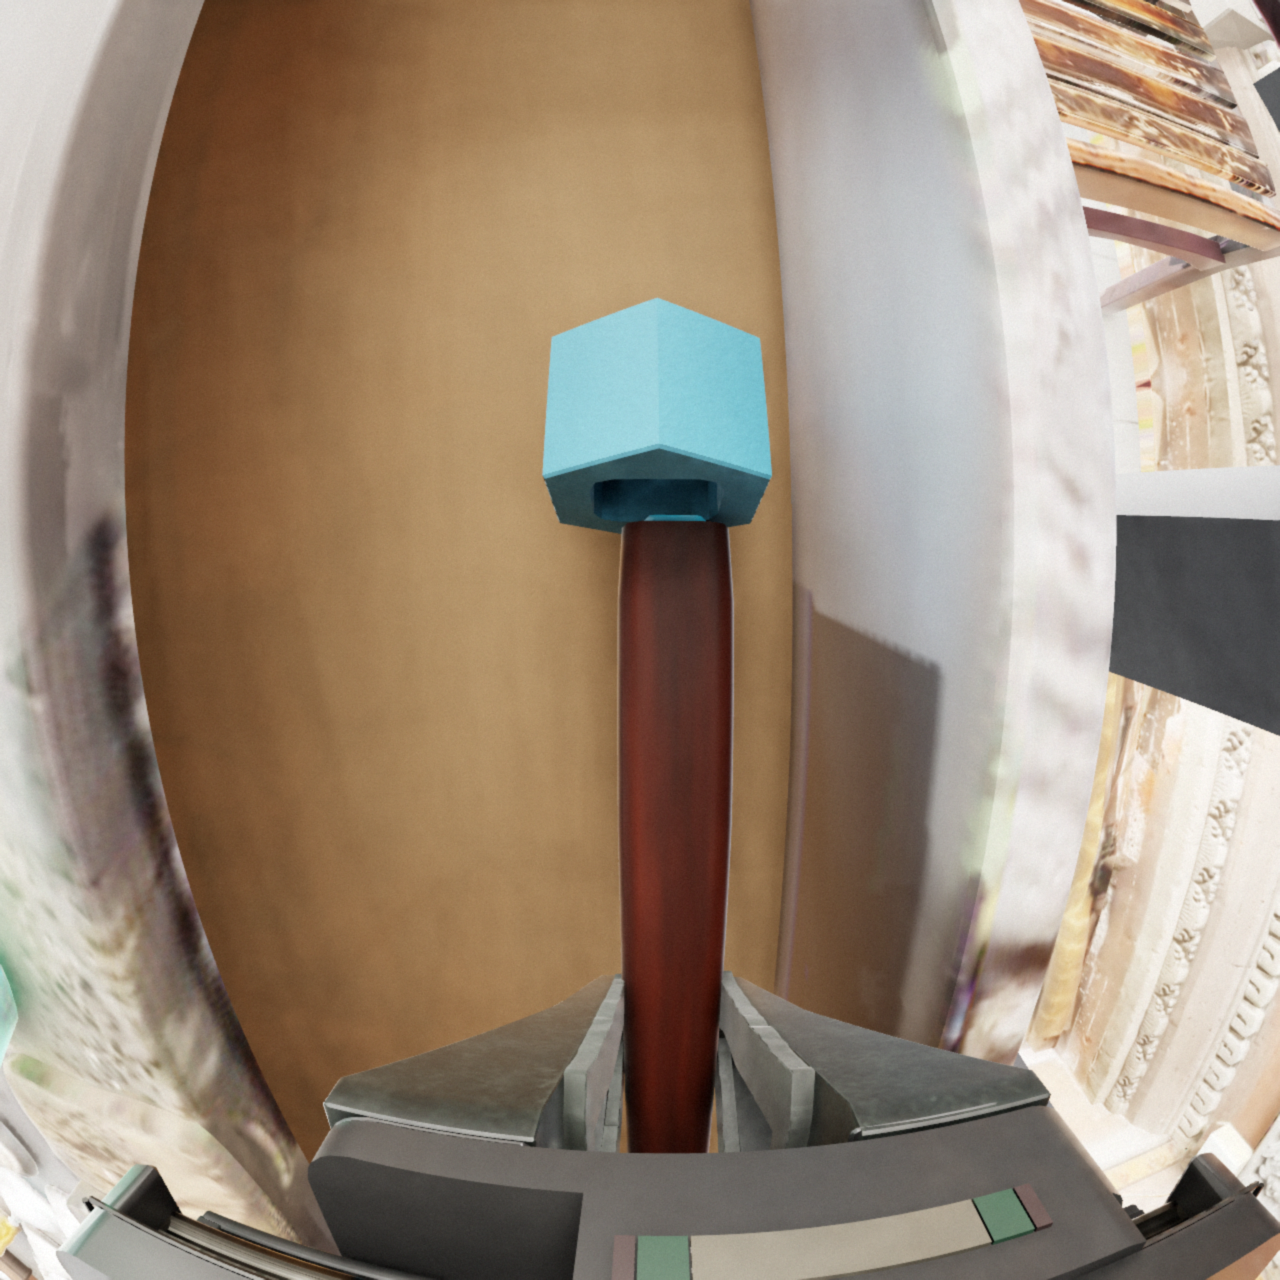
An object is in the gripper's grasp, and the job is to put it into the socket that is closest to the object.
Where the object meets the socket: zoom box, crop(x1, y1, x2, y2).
crop(470, 420, 940, 890)
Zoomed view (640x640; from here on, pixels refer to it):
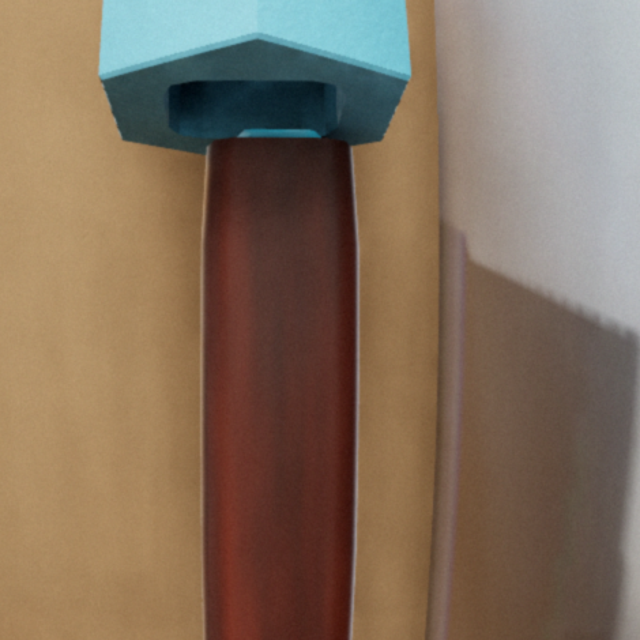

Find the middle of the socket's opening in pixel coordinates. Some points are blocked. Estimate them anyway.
x=253, y=111

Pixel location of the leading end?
x=278, y=138

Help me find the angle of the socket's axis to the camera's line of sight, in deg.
68

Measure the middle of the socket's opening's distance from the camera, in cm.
12.1 cm

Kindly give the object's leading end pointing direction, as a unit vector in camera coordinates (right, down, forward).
[0.01, -0.98, 0.18]

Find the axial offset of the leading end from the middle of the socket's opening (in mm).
1.0

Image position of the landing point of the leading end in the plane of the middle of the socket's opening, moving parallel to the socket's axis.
x=278, y=131

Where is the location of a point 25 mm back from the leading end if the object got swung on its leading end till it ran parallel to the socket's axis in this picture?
x=280, y=311

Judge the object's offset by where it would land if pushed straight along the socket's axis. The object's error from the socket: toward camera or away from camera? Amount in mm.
Away from camera, 7.8 mm.

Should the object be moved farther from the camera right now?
No

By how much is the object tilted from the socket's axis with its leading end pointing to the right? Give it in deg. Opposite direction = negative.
+1

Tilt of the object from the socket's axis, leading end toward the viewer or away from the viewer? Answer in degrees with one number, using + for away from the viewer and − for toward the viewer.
0
